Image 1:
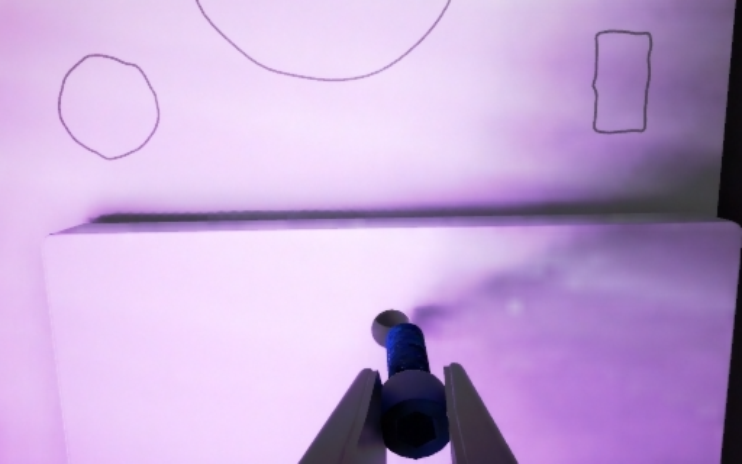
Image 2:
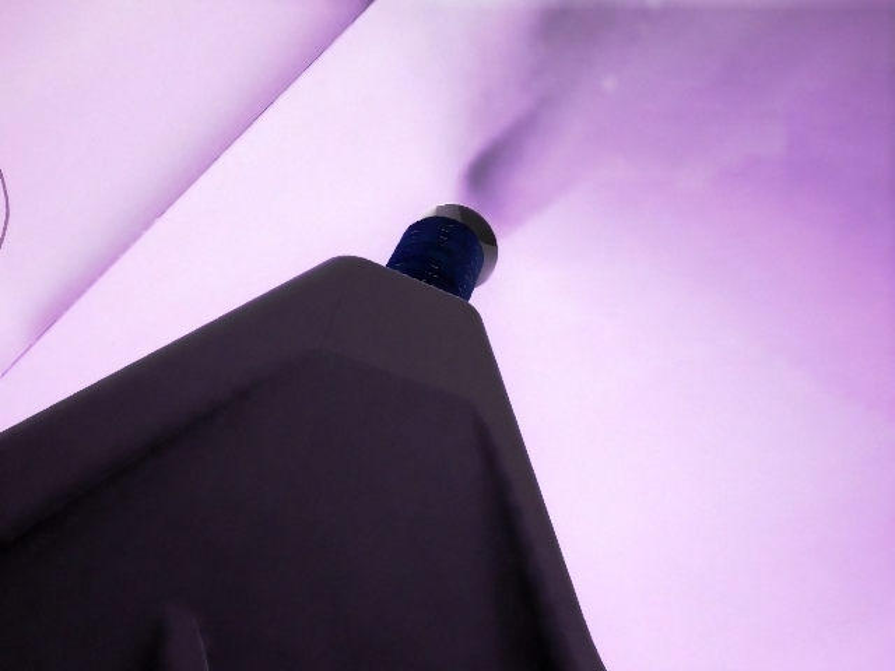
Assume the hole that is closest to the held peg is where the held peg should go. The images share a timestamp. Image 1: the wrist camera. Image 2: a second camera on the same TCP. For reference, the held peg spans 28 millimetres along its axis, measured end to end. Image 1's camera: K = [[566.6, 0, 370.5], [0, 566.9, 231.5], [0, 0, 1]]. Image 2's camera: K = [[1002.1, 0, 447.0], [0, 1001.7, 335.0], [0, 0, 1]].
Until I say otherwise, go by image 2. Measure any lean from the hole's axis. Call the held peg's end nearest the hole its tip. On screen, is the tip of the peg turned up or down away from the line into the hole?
up
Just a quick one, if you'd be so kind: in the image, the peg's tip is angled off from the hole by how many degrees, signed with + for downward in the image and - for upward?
-7°
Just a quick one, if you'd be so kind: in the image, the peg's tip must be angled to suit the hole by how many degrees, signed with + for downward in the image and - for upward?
+7°
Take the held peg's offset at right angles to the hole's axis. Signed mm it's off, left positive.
-1 mm
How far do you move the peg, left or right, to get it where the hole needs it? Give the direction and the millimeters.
1 mm left
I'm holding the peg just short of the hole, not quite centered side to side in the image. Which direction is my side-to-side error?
Rightward.
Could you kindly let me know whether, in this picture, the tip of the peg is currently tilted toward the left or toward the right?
The tip is tilted toward the left.
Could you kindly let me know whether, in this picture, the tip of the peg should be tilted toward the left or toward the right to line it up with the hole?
The tip should be tilted toward the right.
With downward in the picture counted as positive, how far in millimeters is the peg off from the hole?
-2 mm
